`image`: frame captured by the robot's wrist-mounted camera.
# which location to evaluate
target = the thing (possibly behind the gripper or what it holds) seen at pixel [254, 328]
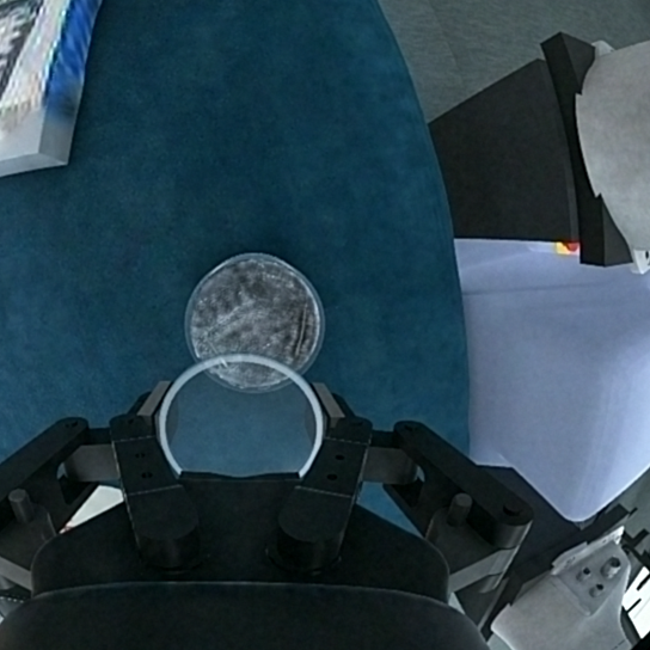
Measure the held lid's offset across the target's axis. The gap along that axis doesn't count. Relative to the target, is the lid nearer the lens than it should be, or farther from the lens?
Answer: Farther

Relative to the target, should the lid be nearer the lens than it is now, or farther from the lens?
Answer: Nearer

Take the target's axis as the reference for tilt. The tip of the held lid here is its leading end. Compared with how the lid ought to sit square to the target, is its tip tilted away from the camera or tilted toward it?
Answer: Away from the camera

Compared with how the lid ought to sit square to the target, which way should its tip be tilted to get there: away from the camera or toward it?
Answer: Toward it

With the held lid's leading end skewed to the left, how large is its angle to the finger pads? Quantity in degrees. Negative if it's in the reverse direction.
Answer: 0

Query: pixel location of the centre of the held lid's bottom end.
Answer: (241, 426)

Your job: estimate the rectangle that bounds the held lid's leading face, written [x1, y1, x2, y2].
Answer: [162, 350, 319, 490]

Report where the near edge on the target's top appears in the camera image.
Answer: (257, 255)

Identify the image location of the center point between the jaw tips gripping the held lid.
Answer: (241, 405)

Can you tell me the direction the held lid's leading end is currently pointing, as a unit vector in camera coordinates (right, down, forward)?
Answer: [-0.03, -0.11, 0.99]

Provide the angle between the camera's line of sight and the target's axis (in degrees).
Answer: 14°

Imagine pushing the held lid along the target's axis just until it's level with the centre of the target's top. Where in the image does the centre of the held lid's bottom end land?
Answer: (242, 401)
